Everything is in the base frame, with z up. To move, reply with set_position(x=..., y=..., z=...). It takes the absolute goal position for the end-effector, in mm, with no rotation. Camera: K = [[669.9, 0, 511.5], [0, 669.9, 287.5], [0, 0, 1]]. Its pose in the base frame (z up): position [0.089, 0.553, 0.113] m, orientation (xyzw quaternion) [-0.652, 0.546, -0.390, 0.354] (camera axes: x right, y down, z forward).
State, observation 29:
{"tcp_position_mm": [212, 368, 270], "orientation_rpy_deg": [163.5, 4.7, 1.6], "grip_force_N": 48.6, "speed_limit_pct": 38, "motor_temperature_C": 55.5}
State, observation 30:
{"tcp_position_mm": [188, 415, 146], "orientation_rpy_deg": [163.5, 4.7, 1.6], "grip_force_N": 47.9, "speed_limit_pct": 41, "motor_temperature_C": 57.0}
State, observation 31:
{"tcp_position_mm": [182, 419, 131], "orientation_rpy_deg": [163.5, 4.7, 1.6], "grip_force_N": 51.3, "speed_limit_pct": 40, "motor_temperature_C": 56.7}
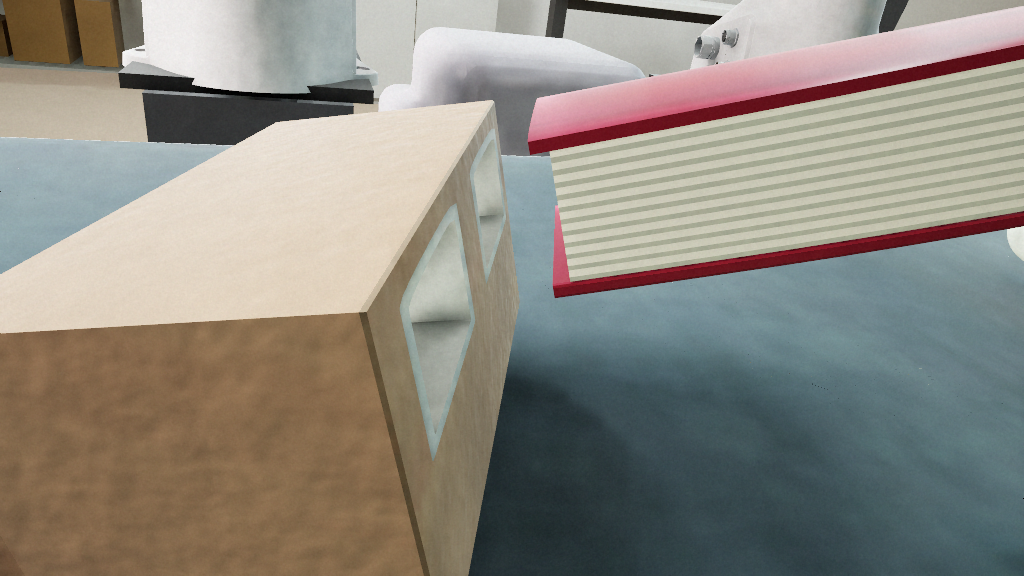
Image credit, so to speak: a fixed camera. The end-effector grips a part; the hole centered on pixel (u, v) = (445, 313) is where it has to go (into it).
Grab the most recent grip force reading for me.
51.3 N
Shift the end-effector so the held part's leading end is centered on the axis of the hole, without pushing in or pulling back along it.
set_position(x=190, y=414, z=109)
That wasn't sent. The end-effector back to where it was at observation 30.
set_position(x=188, y=415, z=146)
